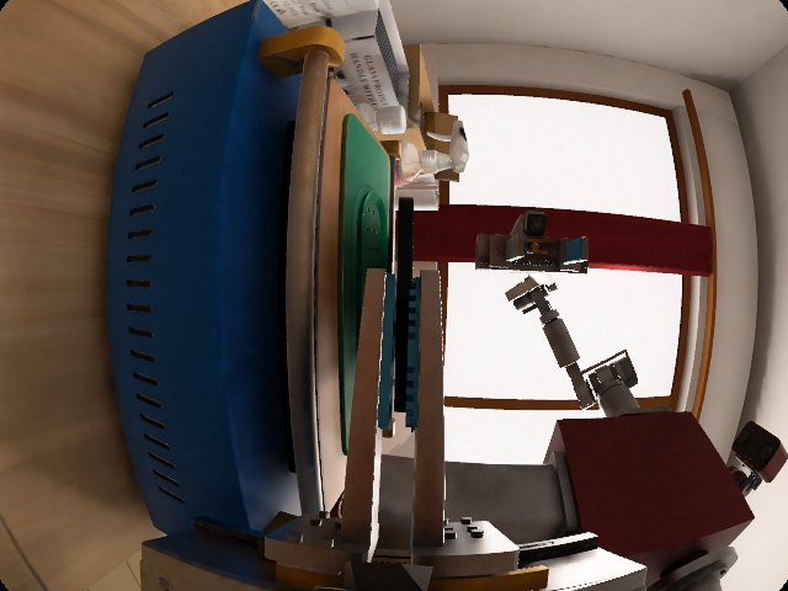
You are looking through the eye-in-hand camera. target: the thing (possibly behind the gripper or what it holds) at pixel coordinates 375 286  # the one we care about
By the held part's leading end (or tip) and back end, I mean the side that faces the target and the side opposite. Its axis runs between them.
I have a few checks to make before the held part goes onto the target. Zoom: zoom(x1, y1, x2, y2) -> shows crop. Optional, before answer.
zoom(170, 60, 550, 440)
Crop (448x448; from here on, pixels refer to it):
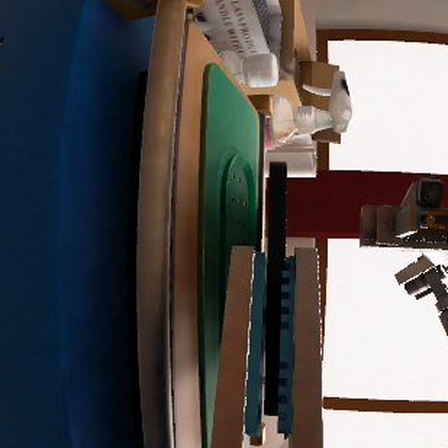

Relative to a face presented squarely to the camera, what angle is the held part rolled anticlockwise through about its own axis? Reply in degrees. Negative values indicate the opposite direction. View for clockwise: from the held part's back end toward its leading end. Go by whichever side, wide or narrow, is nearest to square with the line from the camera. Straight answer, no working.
6

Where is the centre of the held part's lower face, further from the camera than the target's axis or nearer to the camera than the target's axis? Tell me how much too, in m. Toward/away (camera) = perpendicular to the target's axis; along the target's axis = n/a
Can't tell exactly from this view: somewhere between 0.0040 m nearer and 0.0070 m further. A closer look or another angle would help.

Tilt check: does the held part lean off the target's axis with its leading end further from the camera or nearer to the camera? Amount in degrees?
9 deg nearer

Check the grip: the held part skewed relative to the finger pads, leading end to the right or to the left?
Left

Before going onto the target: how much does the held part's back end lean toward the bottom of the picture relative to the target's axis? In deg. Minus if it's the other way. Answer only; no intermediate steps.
-1
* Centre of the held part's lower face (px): [273, 267]
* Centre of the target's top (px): [242, 267]
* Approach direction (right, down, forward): [-0.98, -0.04, 0.21]
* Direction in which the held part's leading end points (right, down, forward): [-1.00, -0.03, 0.05]
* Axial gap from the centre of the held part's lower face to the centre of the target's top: 0.0144 m
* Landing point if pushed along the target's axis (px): [244, 266]
